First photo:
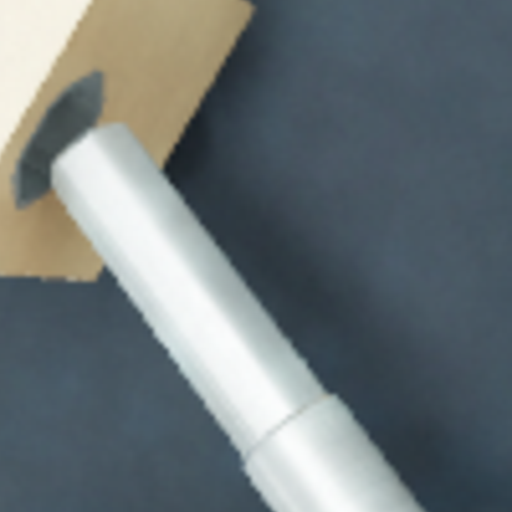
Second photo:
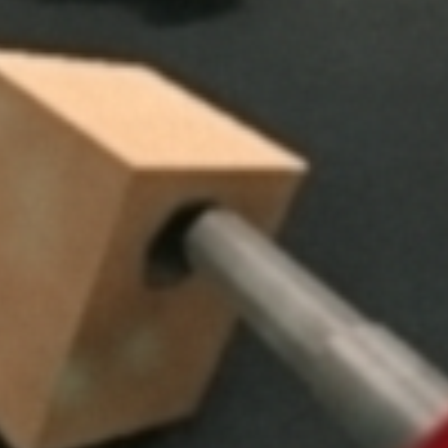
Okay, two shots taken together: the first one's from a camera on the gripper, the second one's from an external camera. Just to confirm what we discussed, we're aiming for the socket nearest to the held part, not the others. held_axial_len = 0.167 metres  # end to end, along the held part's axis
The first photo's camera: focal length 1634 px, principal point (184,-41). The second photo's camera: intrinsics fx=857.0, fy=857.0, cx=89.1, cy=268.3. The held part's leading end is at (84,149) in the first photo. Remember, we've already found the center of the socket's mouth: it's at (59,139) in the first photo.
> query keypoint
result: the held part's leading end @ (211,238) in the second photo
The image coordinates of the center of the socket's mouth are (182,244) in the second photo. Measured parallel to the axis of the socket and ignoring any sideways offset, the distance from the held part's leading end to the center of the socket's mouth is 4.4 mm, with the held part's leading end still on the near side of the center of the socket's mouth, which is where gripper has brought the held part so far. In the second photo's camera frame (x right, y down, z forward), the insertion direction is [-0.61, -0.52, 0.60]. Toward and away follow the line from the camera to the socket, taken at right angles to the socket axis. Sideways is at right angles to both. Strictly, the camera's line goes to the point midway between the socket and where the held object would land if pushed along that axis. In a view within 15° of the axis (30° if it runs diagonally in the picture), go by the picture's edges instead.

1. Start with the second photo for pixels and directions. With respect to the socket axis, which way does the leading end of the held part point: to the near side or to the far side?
Far side
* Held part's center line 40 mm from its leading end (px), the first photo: (302,448)
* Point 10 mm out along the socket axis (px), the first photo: (131,184)
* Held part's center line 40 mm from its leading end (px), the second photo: (361,374)
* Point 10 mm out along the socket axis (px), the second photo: (224,276)
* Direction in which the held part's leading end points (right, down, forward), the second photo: [-0.34, -0.45, 0.83]
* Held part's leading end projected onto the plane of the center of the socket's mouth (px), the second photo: (193,225)
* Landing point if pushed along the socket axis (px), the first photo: (53,129)

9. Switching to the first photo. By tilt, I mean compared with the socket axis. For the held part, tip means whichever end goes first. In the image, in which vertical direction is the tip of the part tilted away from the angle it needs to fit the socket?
Up
